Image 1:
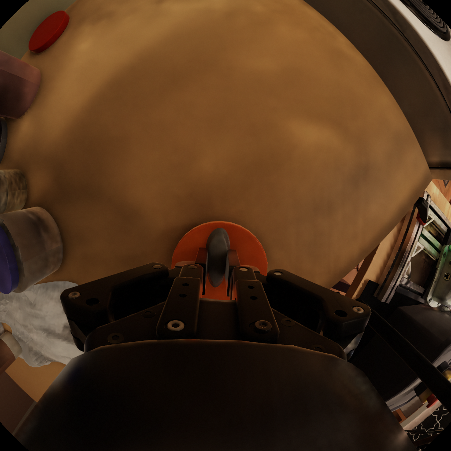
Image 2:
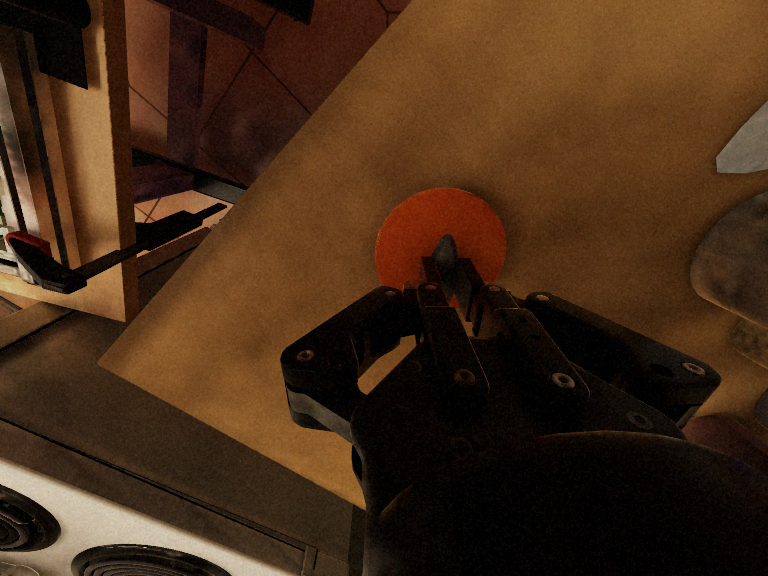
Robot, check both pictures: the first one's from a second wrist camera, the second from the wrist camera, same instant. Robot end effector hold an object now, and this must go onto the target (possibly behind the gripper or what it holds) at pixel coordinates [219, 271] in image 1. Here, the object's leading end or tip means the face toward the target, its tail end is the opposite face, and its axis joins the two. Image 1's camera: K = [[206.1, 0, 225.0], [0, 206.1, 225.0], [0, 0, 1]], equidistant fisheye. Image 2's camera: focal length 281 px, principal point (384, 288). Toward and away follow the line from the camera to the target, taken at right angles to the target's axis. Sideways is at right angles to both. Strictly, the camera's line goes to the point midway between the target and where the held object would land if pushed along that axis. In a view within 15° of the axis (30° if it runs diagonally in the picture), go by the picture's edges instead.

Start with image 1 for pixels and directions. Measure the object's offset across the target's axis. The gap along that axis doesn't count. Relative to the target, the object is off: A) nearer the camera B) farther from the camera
A
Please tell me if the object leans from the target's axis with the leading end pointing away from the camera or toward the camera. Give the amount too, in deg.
toward, 1°
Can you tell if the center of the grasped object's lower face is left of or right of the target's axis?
left
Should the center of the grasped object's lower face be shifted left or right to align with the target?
right
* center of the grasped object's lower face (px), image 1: (217, 259)
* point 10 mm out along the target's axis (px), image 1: (219, 276)
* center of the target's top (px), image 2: (440, 258)
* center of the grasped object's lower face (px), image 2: (442, 274)
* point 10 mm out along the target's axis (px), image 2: (443, 264)
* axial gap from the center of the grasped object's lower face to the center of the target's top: 0.9 mm
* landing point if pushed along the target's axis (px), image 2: (441, 273)
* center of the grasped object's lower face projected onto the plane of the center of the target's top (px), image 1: (217, 258)
